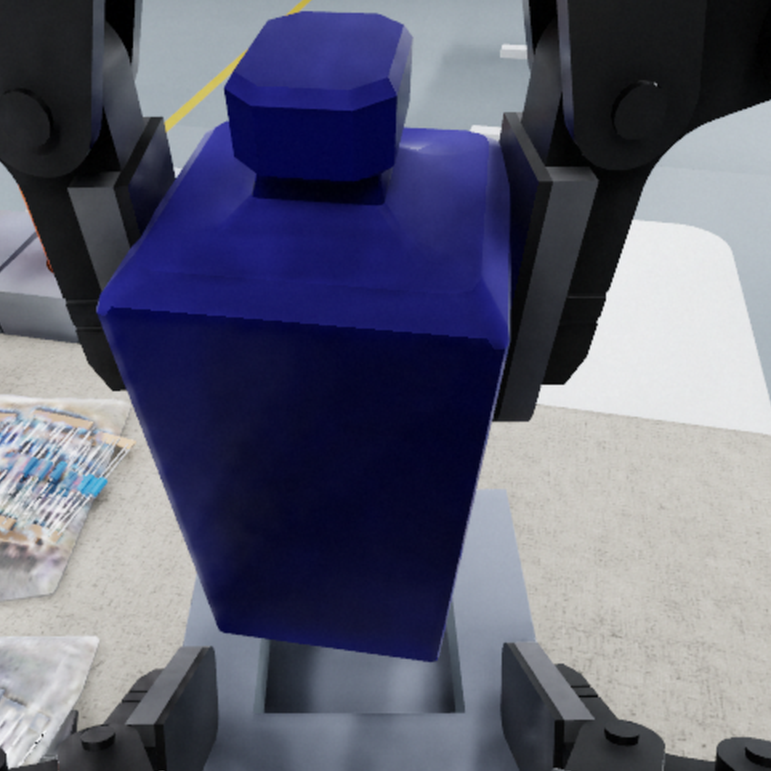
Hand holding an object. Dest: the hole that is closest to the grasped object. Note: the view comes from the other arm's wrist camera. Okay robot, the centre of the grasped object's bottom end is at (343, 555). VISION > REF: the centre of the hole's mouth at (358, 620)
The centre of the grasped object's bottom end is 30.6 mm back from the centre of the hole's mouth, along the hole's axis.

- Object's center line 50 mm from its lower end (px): (336, 382)
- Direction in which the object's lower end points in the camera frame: [0.02, 0.61, 0.79]
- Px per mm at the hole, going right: 3.9
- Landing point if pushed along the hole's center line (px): (346, 626)

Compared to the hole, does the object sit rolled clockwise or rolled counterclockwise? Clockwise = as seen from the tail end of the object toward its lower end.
Clockwise

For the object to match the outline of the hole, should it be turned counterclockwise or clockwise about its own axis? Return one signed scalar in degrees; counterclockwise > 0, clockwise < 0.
9

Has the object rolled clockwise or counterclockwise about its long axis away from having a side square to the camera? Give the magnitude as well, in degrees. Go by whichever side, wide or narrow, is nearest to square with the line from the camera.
Clockwise, 11 degrees

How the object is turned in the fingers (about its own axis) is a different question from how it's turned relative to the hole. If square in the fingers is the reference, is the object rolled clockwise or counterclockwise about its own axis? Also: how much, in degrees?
Clockwise, 10 degrees

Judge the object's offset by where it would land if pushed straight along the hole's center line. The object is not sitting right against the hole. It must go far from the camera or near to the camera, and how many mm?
Far from the camera, by 1.7 mm.

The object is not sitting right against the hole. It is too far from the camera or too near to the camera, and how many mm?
Too near to the camera, by 1.7 mm.

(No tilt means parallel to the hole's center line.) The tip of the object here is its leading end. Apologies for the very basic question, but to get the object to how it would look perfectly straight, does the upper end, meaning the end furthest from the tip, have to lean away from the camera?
Yes

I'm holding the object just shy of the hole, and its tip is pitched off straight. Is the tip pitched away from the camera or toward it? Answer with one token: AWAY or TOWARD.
AWAY
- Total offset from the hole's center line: 3.5 mm
